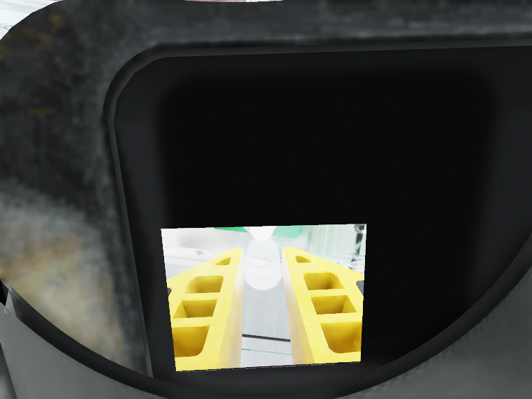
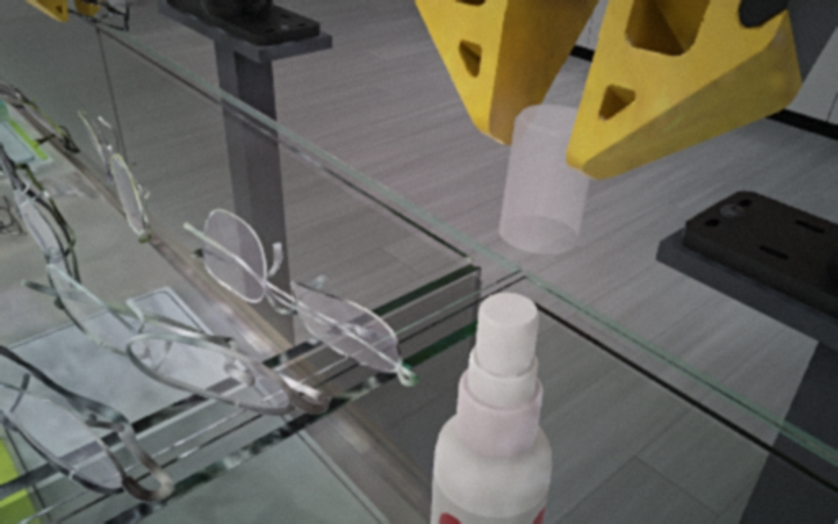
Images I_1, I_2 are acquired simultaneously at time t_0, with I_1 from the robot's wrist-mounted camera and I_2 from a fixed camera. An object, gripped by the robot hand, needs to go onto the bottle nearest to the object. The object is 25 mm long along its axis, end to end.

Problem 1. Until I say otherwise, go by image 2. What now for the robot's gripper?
Tilt the object's tail end 2° nearer to the camera, pivoting on its leading end. Shift the object 3.8 mm to the left and 6.8 mm nearer to the camera. Then push it straight on.
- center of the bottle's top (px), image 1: [261, 230]
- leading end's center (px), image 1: [262, 252]
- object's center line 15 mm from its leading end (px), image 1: [262, 264]
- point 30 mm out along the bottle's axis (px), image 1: [262, 245]
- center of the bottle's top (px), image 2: [509, 308]
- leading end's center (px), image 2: [538, 233]
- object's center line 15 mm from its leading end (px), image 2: [549, 166]
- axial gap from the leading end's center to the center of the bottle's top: 14.9 mm
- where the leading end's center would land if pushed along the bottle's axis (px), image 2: [530, 292]
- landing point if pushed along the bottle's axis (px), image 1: [261, 244]

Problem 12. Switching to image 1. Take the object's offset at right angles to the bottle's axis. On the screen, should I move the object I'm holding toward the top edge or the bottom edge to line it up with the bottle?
top

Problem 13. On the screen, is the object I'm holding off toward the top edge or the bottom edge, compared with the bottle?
bottom

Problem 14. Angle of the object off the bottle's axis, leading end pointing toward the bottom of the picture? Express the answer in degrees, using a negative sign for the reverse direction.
-3
